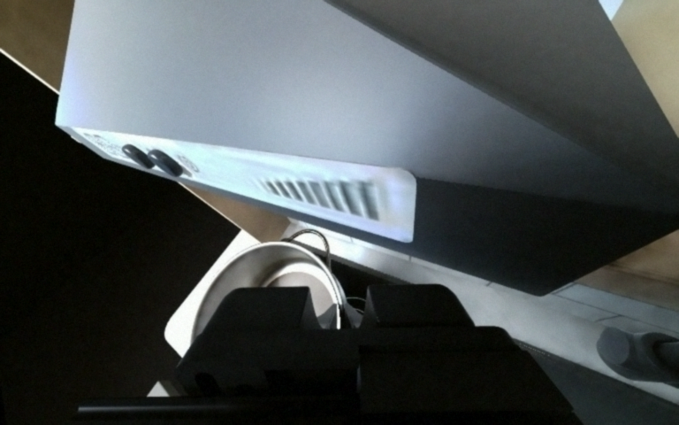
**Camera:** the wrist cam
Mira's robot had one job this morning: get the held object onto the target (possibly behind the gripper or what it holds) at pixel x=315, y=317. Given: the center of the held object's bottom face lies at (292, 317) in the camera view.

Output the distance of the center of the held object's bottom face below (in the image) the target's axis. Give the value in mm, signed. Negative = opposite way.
9.7

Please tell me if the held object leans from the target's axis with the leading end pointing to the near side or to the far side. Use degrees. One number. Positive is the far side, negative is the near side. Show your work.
Leading end at (292, 317)
10 mm back along its center line: (287, 318)
If it were straight, that would be at (287, 315)
The difference has a component of 1.1 px to the near side
At about 0.96 px/mm, that's 1.1 / 0.96 = 1.1 mm
Its rear end leans asin(1.1 / 10) = 6° that way, so its leading end points to the far side
Answer: 6

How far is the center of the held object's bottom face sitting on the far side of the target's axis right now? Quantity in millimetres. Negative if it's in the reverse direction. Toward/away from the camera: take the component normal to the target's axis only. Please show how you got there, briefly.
Leading end at (292, 317), target at (315, 317)
Gap along the axis ≈ 110.8 mm
Pushed straight on, it lands at (327, 331)
Its miss has a component of 15.6 px to the near side
Scale that way ≈ 0.67 px/mm
Offset = 15.6 / 0.67 = 23.3 mm
Answer: -23.3

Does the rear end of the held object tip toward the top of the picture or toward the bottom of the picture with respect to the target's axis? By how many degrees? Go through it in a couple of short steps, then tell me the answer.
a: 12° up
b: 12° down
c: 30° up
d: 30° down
Leading end at (292, 317)
10 mm back along its center line: (287, 318)
If it were straight, that would be at (287, 315)
The difference has a component of 2.6 px toward the bottom of the picture
At about 1.28 px/mm, that's 2.6 / 1.28 = 2.0 mm
Its rear end leans asin(2.0 / 10) = 12° that way, so its leading end points toward the top of the picture
Answer: b
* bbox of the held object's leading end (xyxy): [245, 263, 344, 383]
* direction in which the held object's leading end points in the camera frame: [0.21, 0.39, 0.90]
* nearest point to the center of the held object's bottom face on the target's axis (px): (278, 298)
